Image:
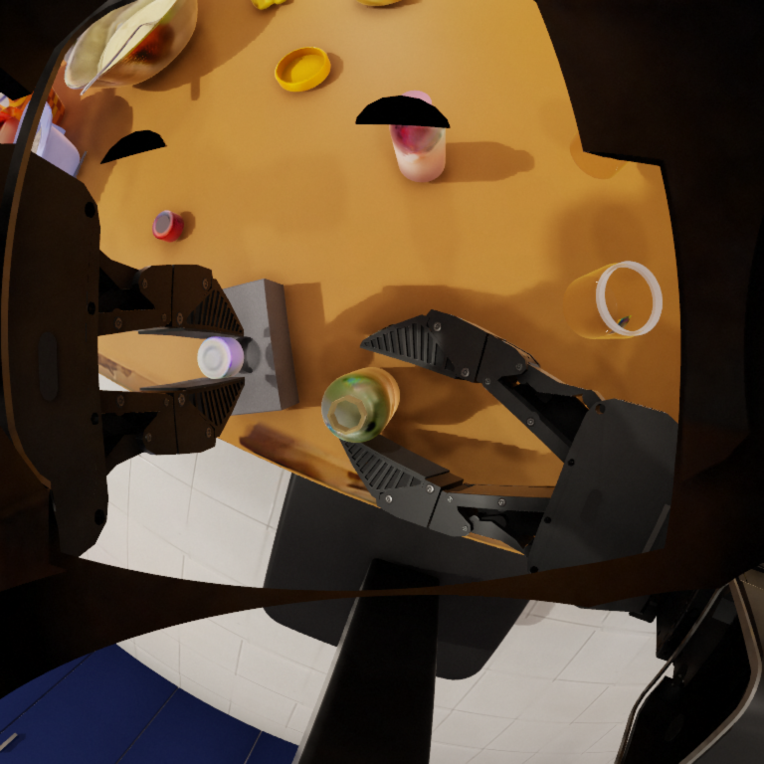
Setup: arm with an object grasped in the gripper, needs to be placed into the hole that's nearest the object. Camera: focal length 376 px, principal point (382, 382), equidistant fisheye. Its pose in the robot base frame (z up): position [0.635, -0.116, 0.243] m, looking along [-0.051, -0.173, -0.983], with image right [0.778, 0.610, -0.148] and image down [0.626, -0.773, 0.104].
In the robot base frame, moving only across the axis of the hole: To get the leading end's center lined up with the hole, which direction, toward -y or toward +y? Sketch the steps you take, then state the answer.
Move toward the bottom of the picture ≈ -0.2 mm, along [0.66, -0.75, 0.00]
Move further from the camera ≈ 2.9 mm, along [-0.75, -0.66, 0.00]
y: -0.2 × -0.75 + 2.9 × -0.66 = -1.8 mm
So: -y
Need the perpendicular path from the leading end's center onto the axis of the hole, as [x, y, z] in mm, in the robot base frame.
[-2.3, -1.7, 0.0]
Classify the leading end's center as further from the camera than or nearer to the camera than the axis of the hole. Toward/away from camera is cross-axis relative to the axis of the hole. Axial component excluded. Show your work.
Leading end at (227, 357), hole at (244, 355)
Gap along the axis ≈ 25.1 mm
Pushed straight in, it lands at (248, 355)
Its miss has a component of 3.9 px nearer to the camera
Scale that way ≈ 1.35 px/mm
Offset = 3.9 / 1.35 = 2.9 mm
So: Nearer
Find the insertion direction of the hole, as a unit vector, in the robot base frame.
[0.00, 0.00, -1.00]
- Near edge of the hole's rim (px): (260, 353)
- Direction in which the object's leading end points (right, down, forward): [0.13, -0.09, 0.99]
